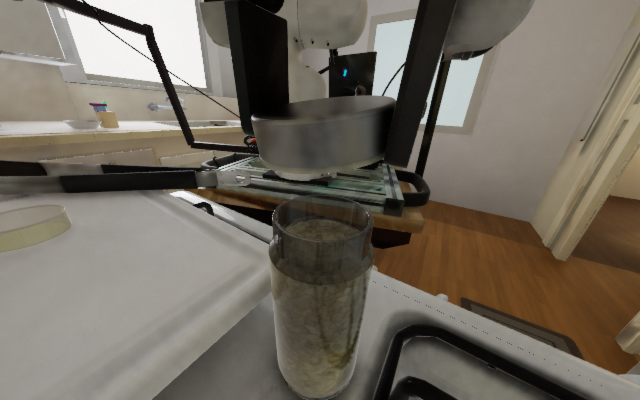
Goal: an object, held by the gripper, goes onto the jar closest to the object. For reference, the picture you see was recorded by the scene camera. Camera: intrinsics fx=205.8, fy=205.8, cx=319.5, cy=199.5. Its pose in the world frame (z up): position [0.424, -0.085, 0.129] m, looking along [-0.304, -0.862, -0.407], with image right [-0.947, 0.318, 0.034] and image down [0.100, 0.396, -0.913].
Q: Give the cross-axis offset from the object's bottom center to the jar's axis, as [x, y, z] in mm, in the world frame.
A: [0.8, 2.2, 0.0]
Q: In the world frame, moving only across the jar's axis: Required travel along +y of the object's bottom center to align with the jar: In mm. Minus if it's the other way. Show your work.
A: Move right ≈ 0.1 mm, along [-0.94, 0.35, 0.00]
Move farther from the camera ≈ -2.4 mm, along [-0.35, -0.94, 0.00]
y: 0.1 × 0.35 + -2.4 × -0.94 = 2.3 mm
Answer: 2.3
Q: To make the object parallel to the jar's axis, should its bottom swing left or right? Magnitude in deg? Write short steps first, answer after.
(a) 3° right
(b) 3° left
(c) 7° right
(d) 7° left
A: Bottom at (325, 147)
10 mm back along its center line: (322, 117)
If it were straight, that would be at (327, 116)
The difference has a component of 4.1 px left
At about 3.06 px/mm, that's 4.1 / 3.06 = 1.3 mm
Its top leans asin(1.3 / 10) = 7° that way, so its bottom points right
Answer: d
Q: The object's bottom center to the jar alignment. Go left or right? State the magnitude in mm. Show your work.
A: Bottom at (325, 147), jar at (322, 213)
Gap along the axis ≈ 24.5 mm
Pushed straight on, it lands at (322, 210)
Its miss has a component of 0.2 px left
Scale that way ≈ 2.55 px/mm
Offset = 0.2 / 2.55 = 0.1 mm
Answer: 0.1 mm right
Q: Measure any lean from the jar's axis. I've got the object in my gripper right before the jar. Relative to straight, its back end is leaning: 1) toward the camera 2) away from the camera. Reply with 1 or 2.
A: 1
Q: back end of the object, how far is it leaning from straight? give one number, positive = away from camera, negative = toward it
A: -7°
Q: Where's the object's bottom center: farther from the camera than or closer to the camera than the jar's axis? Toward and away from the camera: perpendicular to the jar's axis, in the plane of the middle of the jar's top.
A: Farther
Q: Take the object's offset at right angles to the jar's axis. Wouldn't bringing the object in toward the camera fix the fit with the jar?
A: Yes
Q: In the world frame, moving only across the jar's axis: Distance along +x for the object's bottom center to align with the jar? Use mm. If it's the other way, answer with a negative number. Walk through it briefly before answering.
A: Move right ≈ 0.1 mm, along [-0.94, 0.35, 0.00]
Move farther from the camera ≈ -2.4 mm, along [-0.35, -0.94, 0.00]
x: 0.1 × -0.94 + -2.4 × -0.35 = 0.7 mm
Answer: 0.7
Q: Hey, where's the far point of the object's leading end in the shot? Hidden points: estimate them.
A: (325, 132)
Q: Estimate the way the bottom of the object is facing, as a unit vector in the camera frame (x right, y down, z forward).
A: [0.10, 0.85, 0.52]
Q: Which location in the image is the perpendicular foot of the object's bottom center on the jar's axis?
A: (325, 148)
